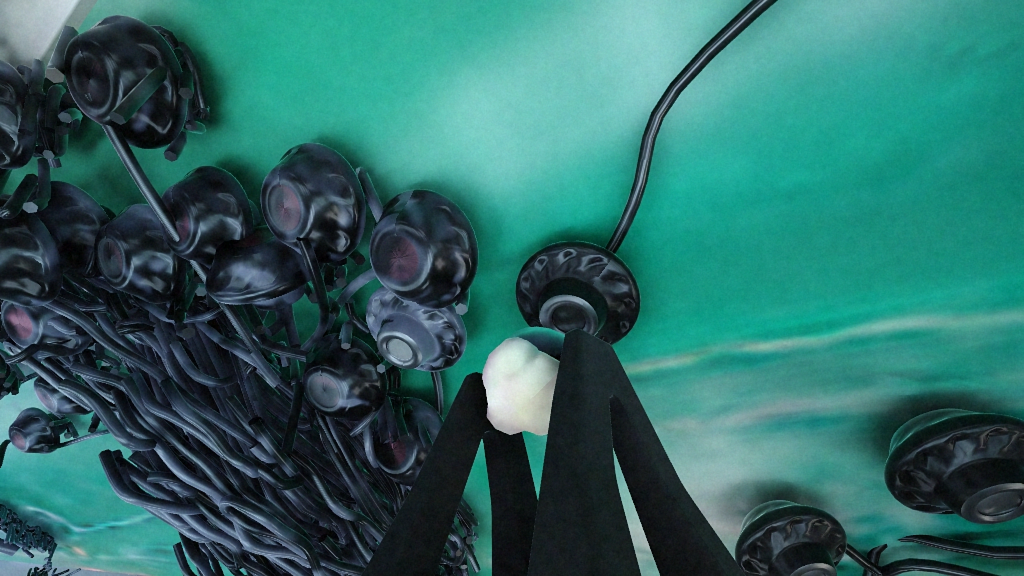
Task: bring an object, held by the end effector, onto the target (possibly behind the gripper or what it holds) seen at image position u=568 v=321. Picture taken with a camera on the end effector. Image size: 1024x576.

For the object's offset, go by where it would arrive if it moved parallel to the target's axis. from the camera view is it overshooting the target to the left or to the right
to the left
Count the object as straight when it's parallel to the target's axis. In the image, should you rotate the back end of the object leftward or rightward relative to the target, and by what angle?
Rightward, 6°
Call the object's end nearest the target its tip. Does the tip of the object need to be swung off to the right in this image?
No.
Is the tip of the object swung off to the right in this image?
Yes.
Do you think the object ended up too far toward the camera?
Yes
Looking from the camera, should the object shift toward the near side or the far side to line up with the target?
Far side
